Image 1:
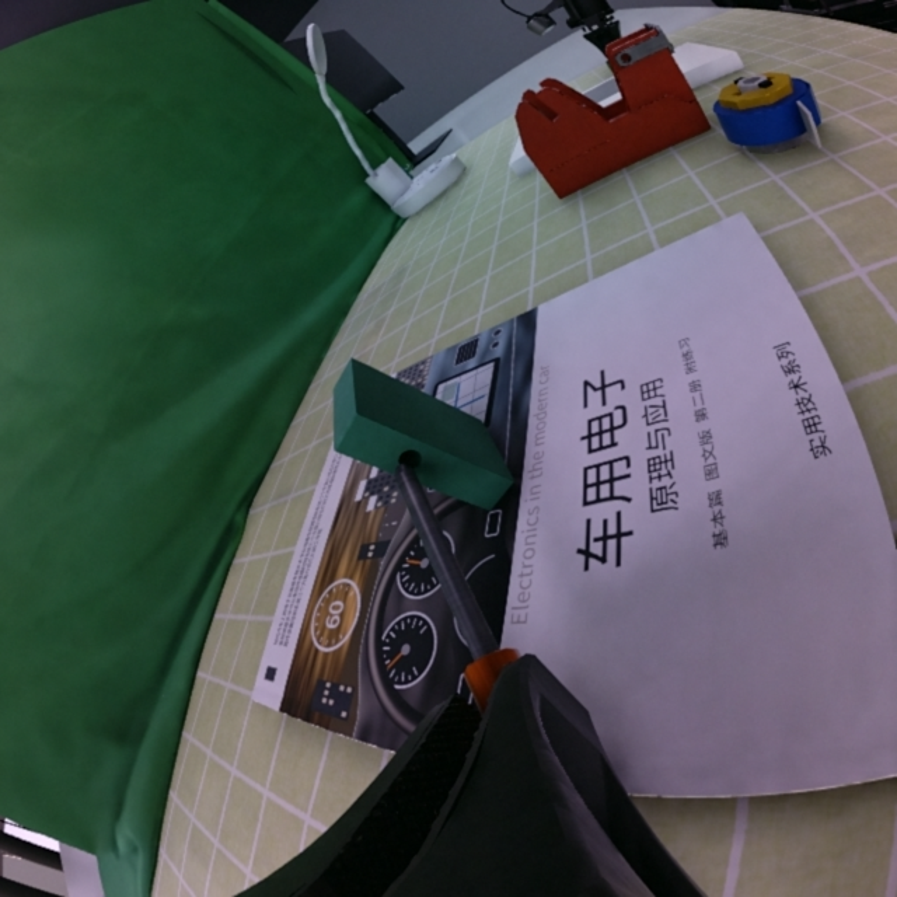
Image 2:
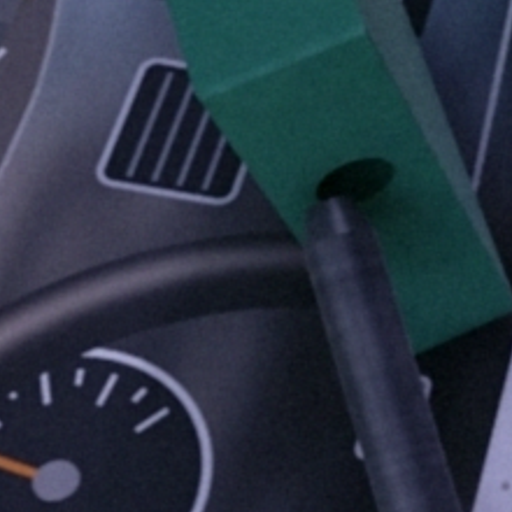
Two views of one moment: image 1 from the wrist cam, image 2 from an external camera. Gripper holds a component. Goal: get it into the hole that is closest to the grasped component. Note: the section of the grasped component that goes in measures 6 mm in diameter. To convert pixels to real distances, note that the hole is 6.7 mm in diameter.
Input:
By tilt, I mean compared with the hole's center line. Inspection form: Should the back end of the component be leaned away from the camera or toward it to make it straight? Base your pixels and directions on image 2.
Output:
The back end should be leaned 13.7° toward the camera.

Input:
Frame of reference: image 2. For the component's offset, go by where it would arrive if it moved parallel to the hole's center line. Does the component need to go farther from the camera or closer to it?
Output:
Farther from the camera, by 1.3 mm.

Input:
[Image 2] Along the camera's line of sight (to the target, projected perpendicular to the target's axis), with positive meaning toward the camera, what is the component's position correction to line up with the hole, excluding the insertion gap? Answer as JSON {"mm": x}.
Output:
{"mm": -1.3}

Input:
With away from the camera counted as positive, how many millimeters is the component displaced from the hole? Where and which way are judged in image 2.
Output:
-1.3 mm

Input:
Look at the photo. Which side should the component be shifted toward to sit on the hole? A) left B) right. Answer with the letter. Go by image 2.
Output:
B

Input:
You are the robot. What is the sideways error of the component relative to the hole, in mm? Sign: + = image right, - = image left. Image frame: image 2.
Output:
-2.6 mm

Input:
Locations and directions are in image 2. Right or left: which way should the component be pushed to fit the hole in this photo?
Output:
It should be pushed to the right.
